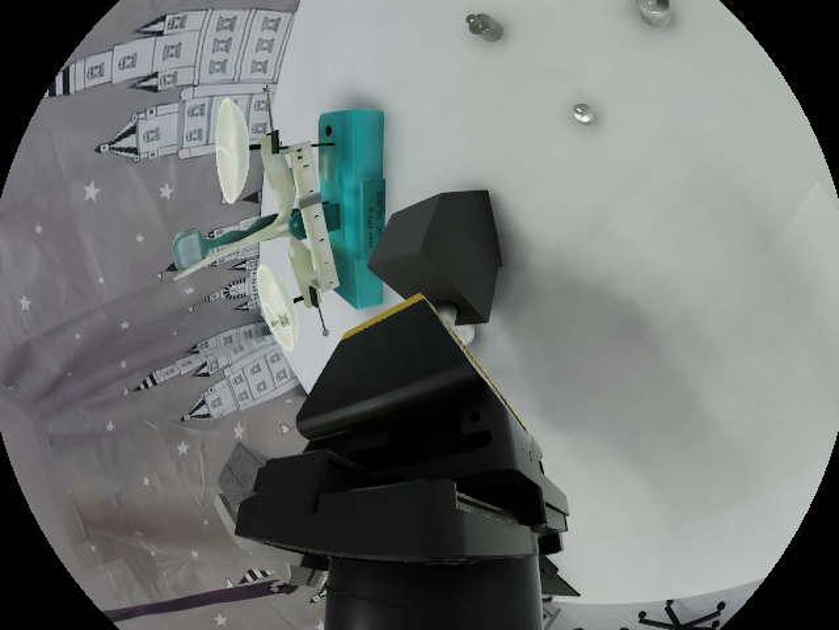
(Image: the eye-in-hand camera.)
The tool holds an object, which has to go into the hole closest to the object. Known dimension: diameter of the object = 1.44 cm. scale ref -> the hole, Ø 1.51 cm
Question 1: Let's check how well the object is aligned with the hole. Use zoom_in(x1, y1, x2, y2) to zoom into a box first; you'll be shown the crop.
zoom_in(360, 240, 500, 380)
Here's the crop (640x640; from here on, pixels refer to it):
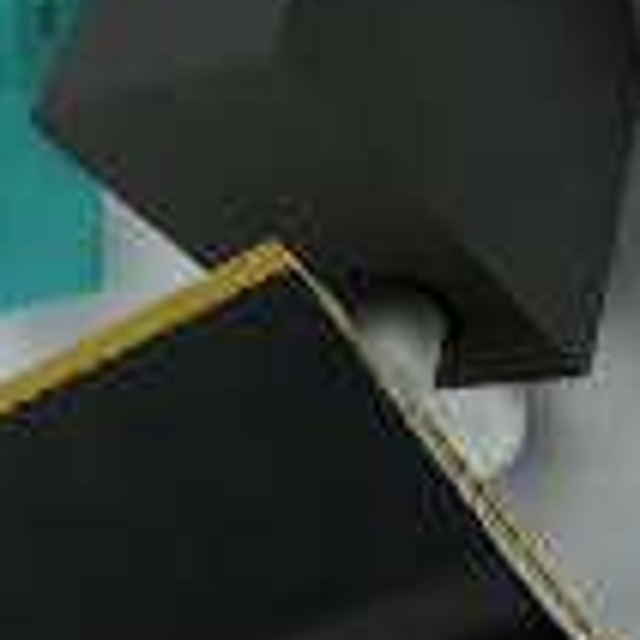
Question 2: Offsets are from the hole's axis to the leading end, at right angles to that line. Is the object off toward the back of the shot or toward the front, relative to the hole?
Toward the front
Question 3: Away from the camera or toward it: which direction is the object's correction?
Away from the camera.
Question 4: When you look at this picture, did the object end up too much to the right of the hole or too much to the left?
left
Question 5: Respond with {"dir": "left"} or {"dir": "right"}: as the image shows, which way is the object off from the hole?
{"dir": "left"}
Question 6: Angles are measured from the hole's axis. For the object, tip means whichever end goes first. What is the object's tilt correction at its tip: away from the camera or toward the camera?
The tip needs 10° toward the camera.
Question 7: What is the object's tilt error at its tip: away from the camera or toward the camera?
The tip is off by 10° away from the camera.
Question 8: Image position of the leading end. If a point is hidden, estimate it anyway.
(376, 315)
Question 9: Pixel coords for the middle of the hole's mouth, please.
(395, 313)
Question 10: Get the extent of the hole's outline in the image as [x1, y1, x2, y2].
[325, 273, 467, 350]
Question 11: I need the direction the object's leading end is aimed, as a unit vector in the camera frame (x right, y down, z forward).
[0.27, -0.76, 0.59]
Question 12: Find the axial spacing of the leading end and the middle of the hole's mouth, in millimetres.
2.0
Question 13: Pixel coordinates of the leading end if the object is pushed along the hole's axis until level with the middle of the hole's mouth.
(381, 298)
